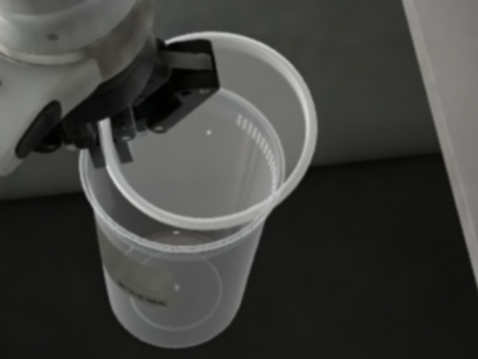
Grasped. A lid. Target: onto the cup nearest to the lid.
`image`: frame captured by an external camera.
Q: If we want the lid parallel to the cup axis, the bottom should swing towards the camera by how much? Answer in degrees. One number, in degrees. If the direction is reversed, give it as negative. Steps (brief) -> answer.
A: If it were straight, the lid would be seen about 35° from end-on
It's seen about 25° from end-on
Its rear end leans 35 - 25 = 10° closer to the camera, so its bottom points farther from the camera
Answer: 10
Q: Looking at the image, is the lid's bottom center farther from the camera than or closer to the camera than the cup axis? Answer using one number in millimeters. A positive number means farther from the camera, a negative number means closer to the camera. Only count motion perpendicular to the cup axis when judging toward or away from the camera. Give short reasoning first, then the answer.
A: Bottom at (208, 132), cup at (182, 163)
Gap along the axis ≈ 43.5 mm
Pushed straight on, it lands at (206, 177)
Its miss has a component of 12.4 px closer to the camera
Scale that way ≈ 1.47 px/mm
Offset = 12.4 / 1.47 = 8.4 mm
Answer: -8.4
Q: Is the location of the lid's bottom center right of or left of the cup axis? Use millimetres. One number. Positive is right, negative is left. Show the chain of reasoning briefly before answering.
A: Bottom at (208, 132), cup at (182, 163)
Gap along the axis ≈ 43.5 mm
Pushed straight on, it lands at (206, 177)
Its miss has a component of 24.5 px right
Scale that way ≈ 1.78 px/mm
Offset = 24.5 / 1.78 = 13.8 mm
Answer: 13.8
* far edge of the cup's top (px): (187, 80)
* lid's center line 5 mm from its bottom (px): (208, 128)
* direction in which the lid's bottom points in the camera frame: [0.08, 0.42, 0.91]
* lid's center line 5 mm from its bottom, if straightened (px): (209, 127)
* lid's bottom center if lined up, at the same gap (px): (184, 118)
